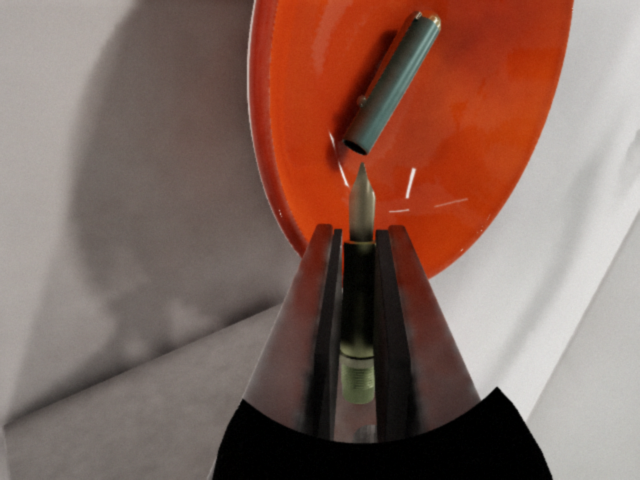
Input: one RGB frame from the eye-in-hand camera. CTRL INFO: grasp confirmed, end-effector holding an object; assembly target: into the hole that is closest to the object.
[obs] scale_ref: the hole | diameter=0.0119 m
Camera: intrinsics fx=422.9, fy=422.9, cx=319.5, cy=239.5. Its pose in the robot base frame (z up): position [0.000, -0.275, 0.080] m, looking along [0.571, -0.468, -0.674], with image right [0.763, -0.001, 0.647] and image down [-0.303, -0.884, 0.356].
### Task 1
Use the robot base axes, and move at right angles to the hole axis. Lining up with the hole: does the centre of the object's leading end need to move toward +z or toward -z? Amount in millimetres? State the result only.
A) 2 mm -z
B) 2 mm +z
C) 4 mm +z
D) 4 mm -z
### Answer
B
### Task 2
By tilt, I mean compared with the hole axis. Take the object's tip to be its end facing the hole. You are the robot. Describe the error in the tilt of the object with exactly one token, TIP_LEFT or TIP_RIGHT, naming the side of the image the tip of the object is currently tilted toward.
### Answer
TIP_RIGHT
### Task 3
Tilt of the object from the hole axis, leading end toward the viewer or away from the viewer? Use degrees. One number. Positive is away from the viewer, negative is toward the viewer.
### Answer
-20
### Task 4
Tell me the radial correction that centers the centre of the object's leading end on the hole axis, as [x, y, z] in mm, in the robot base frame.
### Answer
[5.5, 0.0, 1.8]
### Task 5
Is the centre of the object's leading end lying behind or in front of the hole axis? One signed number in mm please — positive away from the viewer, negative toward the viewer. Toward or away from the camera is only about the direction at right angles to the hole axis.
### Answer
-3
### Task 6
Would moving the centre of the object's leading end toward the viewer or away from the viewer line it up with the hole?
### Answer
Away
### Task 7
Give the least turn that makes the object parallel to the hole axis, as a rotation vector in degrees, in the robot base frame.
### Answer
[15, 0, 13]
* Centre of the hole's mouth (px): x=372, y=441
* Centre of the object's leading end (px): x=358, y=396
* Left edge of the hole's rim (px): x=352, y=439
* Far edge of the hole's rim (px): x=373, y=424
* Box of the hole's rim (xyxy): [352, 424, 393, 461]
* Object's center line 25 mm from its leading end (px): x=360, y=304
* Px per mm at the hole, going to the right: 3.5
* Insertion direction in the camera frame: [0.00, 0.88, 0.47]
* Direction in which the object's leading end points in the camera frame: [-0.01, 0.99, 0.14]
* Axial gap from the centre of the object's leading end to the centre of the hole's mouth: 21 mm
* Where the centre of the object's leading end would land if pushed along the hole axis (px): x=355, y=448
